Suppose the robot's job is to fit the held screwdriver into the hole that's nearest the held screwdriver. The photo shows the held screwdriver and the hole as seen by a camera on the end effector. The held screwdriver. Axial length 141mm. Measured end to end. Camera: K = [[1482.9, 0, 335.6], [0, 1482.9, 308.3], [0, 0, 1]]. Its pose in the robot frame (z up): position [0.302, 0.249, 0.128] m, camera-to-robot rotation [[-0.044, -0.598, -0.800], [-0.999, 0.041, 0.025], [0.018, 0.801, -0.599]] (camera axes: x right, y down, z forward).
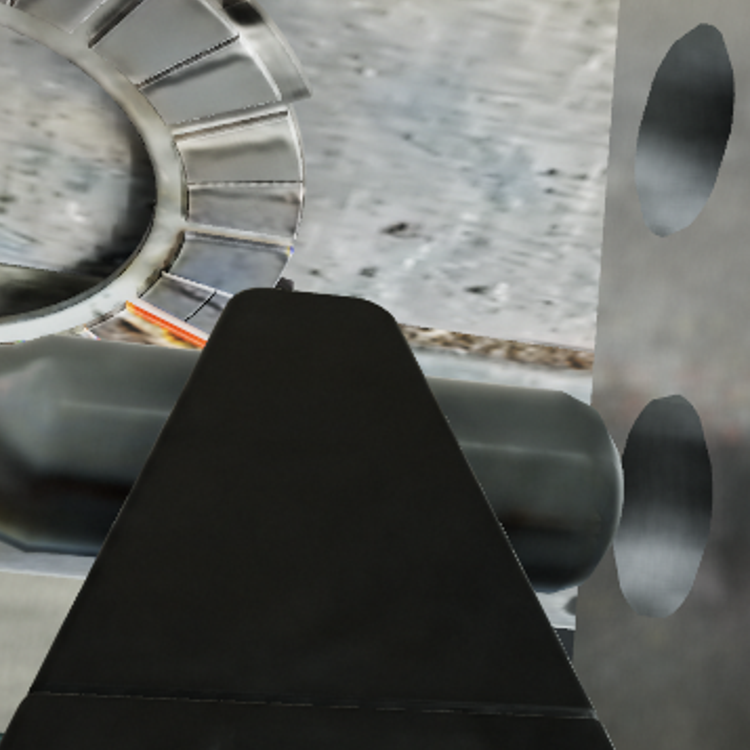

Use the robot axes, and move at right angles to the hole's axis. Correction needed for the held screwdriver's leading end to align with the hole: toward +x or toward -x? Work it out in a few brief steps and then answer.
Move toward the bottom of the picture ≈ -0.2 mm, along [-0.50, 0.16, 0.85]
Move away from the viewer ≈ -3.8 mm, along [-0.81, 0.26, -0.53]
x: -0.2 × -0.5 + -3.8 × -0.81 = 3.2 mm
So: +x
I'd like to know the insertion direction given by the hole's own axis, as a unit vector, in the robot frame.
[-0.31, -0.95, 0.00]
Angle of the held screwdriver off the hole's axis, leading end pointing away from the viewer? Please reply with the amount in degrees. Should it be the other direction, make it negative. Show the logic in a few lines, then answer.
If it were straight, the held screwdriver would be seen about 66° from end-on
It's seen about 68° from end-on
Its rear end leans 68 - 66 = 2° away from the viewer, so its leading end points toward the viewer
So: -2
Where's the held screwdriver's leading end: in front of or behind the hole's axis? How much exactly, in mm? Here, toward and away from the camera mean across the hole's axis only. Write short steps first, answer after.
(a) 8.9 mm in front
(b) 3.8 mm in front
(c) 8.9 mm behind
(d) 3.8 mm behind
Leading end at [600, 501], hole at [658, 505]
Gap along the axis ≈ 2.7 mm
Pushed straight in, it lands at [635, 505]
Its miss has a component of 23.4 px away from the viewer
Scale that way ≈ 6.17 px/mm
Offset = 23.4 / 6.17 = 3.8 mm
So: d
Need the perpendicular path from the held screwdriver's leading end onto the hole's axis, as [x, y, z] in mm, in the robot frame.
[3.2, -1.0, 1.8]
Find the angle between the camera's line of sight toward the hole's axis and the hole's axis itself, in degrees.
64°
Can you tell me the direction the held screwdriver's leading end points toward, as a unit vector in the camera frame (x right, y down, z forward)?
[0.97, 0.14, 0.20]
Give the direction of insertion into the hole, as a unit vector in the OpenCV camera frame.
[0.96, 0.14, 0.22]
